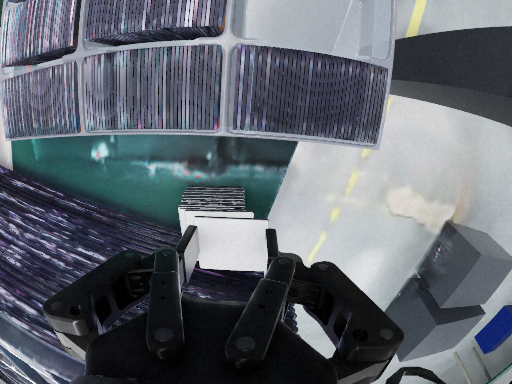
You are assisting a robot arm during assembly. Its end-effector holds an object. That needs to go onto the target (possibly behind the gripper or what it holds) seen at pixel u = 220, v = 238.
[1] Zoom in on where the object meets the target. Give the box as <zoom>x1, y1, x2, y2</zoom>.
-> <zoom>130, 140, 320, 330</zoom>
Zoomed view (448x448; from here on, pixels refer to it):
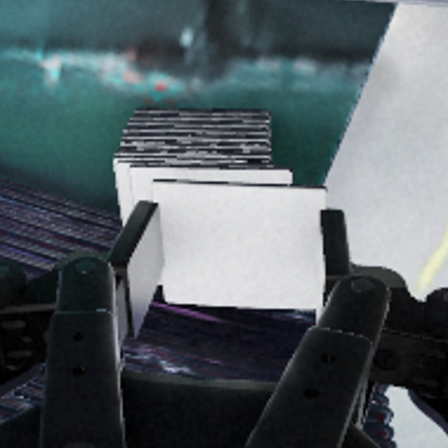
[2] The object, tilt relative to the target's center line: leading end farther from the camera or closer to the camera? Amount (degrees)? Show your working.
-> Leading end at [239, 247]
10 mm back along its center line: [236, 269]
If it were straight, that would be at [237, 269]
The difference has a component of 0.8 px farther from the camera
At about 2.75 px/mm, that's 0.8 / 2.75 = 0.3 mm
Its back end leans asin(0.3 / 10) = 2° that way, so its leading end points closer to the camera
=> closer, 2 degrees
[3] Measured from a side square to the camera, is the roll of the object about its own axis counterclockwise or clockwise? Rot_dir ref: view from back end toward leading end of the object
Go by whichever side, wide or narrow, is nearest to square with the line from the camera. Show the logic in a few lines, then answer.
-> Across its leading end, its midline runs from [158, 242] to [322, 250]
Square to the camera, that would run from [158, 235] to [321, 257]
So it's rolled about 7° counterclockwise
=> counterclockwise
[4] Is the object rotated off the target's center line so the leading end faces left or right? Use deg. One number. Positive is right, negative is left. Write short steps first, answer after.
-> Leading end at [239, 247]
10 mm back along its center line: [236, 269]
If it were straight, that would be at [237, 269]
The difference has a component of 0.3 px left
At about 3.63 px/mm, that's 0.3 / 3.63 = 0.1 mm
Its back end leans asin(0.1 / 10) = 1° that way, so its leading end points right
=> 1
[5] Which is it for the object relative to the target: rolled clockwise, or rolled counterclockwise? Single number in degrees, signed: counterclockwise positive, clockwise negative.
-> -1
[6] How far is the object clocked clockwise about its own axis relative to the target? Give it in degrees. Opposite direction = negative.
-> 1
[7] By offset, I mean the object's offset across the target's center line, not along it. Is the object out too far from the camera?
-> No
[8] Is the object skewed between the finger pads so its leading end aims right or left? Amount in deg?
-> Can't tell exactly from this view: somewhere between 41 degrees left and 28 degrees right. I'd look again from closer, or from another side.
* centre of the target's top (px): [212, 232]
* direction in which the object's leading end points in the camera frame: [0.00, -0.45, 0.89]
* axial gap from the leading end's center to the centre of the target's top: 8.9 mm
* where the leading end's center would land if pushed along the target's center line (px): [241, 229]
